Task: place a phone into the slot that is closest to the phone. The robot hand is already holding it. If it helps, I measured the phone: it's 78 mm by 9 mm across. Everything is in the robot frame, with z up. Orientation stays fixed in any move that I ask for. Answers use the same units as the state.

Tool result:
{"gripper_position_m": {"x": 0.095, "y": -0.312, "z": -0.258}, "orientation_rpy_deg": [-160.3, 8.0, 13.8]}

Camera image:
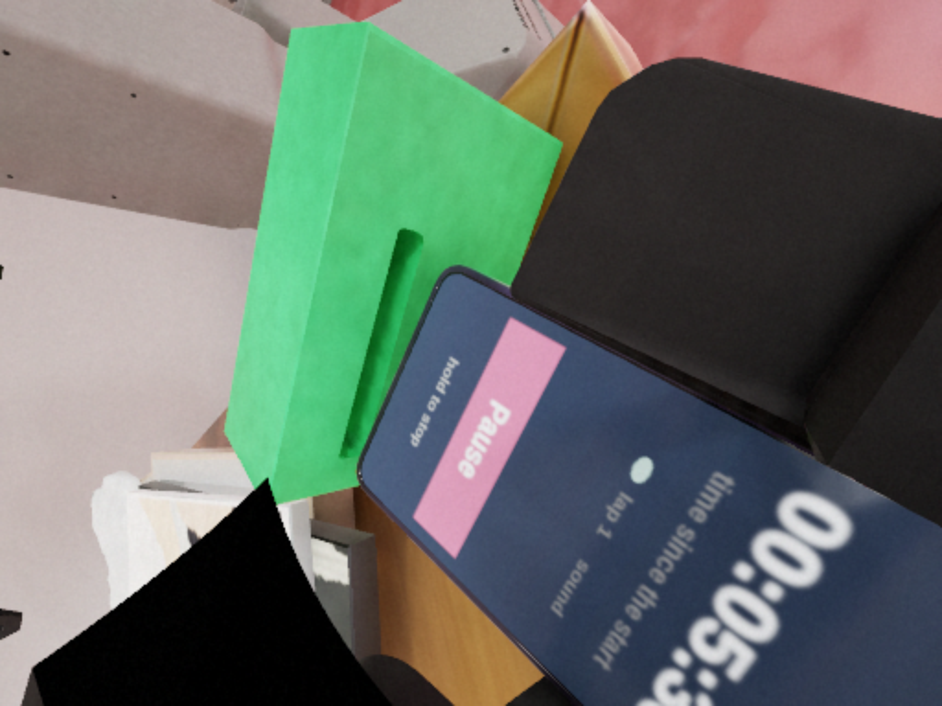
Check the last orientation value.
[-160.3, 8.0, 13.8]
